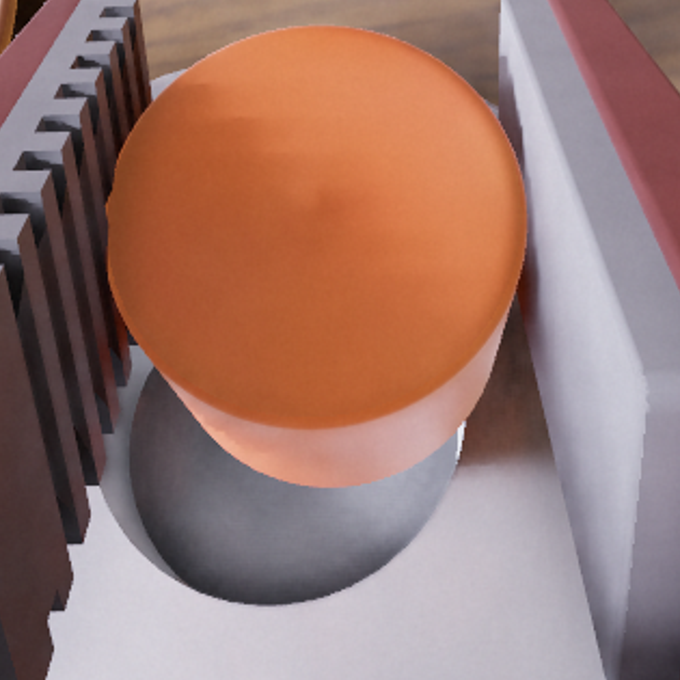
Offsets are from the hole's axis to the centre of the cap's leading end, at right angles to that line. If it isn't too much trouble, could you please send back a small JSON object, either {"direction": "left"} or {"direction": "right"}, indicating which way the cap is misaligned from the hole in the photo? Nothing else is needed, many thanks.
{"direction": "right"}

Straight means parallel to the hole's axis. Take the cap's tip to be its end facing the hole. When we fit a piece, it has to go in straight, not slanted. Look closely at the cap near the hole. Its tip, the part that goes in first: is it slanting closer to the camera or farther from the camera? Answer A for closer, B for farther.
B

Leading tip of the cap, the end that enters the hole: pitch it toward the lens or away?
Toward the lens

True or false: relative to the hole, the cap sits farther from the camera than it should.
True

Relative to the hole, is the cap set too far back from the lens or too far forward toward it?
Too far back from the lens, 3.9 mm.
